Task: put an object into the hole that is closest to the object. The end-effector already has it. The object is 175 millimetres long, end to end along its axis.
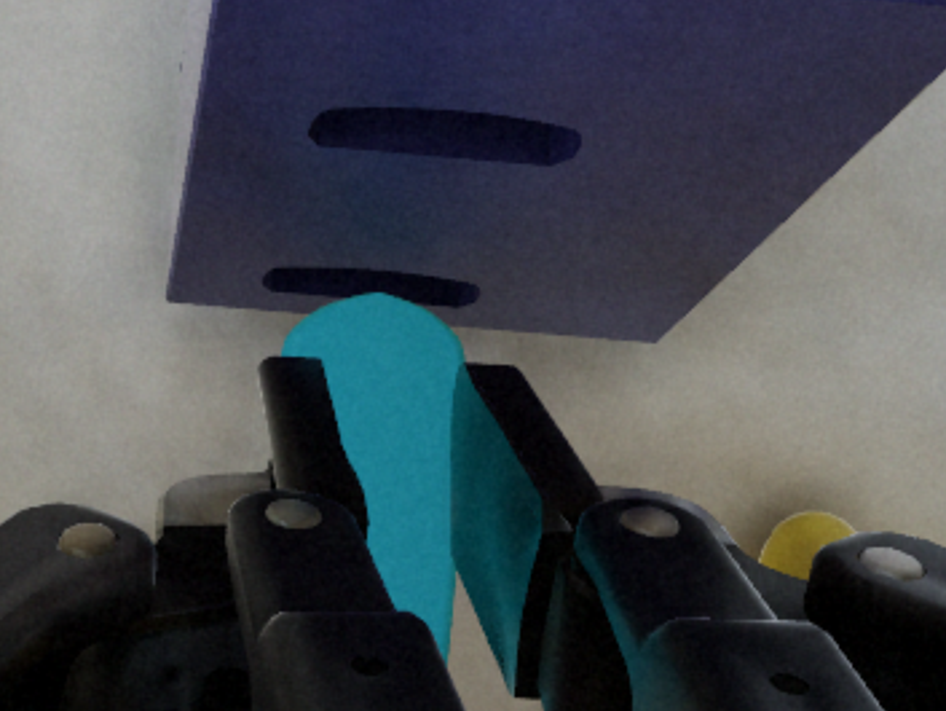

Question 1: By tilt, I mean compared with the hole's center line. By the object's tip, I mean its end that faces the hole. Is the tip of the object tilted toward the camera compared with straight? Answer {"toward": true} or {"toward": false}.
{"toward": true}
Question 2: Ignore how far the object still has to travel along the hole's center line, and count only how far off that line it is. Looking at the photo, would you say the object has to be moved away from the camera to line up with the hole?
Yes
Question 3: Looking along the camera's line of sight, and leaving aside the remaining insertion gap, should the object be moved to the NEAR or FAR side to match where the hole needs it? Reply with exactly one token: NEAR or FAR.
FAR
